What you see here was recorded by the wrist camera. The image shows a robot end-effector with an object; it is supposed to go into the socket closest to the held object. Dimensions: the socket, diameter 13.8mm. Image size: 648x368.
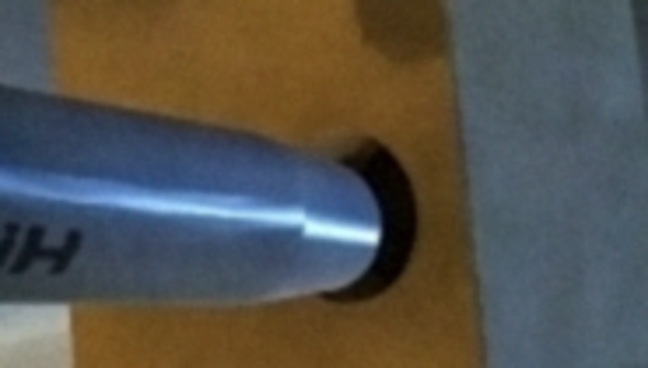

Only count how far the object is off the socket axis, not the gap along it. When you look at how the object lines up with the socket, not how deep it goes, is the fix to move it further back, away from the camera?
Yes

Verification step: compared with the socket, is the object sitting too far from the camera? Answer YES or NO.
NO

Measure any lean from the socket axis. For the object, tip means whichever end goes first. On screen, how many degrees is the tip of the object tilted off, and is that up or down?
4°, down

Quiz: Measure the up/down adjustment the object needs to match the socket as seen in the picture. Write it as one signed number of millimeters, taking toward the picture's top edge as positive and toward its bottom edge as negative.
+1 mm

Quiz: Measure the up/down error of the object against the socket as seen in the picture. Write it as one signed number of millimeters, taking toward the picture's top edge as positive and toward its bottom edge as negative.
-1 mm

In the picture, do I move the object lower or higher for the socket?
Move it higher in the picture.
